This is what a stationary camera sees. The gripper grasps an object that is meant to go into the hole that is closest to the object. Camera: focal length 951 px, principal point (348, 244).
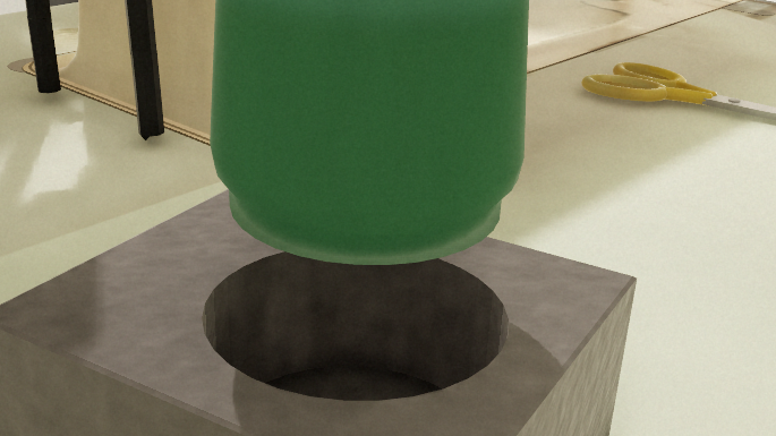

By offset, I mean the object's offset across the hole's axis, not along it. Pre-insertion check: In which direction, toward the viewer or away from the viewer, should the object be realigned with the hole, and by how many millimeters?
Toward the viewer, 6.0 mm
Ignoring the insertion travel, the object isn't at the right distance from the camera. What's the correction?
Bring it closer to the camera.
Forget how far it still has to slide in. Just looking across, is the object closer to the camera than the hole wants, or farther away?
farther away
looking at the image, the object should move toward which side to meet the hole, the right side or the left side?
the left side
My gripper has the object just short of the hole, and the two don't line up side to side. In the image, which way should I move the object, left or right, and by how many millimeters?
Left, 1.1 mm
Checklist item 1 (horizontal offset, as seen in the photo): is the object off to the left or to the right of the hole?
Right
